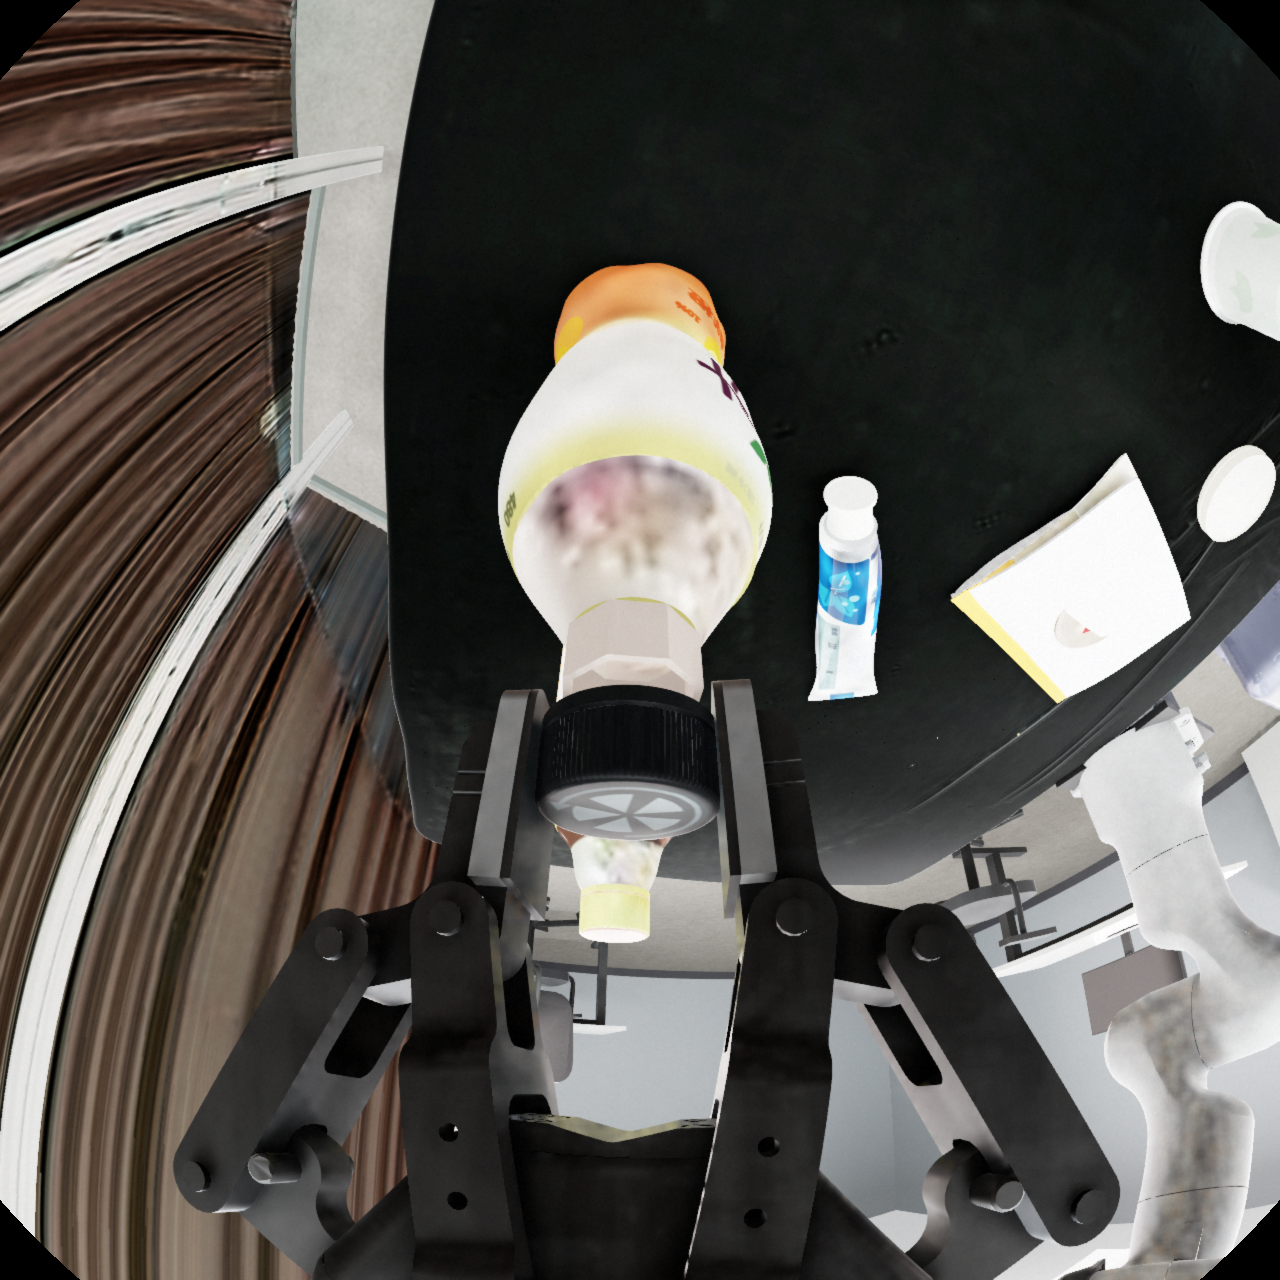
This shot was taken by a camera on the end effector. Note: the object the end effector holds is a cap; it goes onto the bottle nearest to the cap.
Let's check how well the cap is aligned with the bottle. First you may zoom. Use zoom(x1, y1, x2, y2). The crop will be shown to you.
zoom(520, 580, 810, 870)
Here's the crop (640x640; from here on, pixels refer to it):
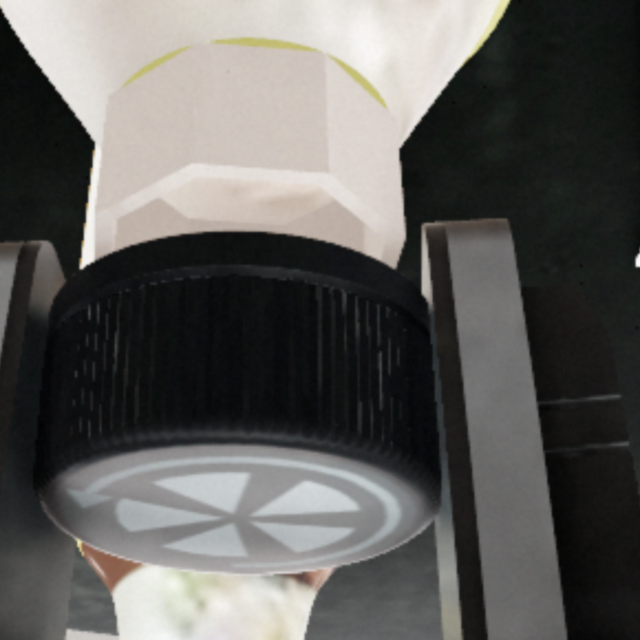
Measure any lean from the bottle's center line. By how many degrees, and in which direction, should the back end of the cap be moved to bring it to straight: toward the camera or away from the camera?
4°, toward the camera
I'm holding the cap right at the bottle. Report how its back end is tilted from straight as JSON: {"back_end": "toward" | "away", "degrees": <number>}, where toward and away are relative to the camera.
{"back_end": "away", "degrees": 4}
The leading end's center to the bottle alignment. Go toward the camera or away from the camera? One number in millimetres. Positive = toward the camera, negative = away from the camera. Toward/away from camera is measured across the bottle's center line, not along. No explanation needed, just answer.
+6.1
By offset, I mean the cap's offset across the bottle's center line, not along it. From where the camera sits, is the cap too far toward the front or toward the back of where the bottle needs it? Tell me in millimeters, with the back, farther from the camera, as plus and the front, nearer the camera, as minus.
+6.1 mm
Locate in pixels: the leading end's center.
[241, 333]
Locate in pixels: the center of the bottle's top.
[245, 265]
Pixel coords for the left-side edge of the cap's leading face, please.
[50, 327]
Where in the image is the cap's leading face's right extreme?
[432, 336]
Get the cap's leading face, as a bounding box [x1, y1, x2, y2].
[49, 229, 434, 413]
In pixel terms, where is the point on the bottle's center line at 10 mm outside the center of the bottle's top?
[242, 373]
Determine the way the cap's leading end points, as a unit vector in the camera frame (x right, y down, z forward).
[0.01, -0.80, 0.61]
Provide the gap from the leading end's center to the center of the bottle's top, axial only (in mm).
2.6 mm
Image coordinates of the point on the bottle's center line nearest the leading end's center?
[245, 292]
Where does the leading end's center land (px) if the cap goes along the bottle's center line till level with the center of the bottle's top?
[242, 307]
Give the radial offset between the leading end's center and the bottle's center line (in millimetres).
6.1 mm
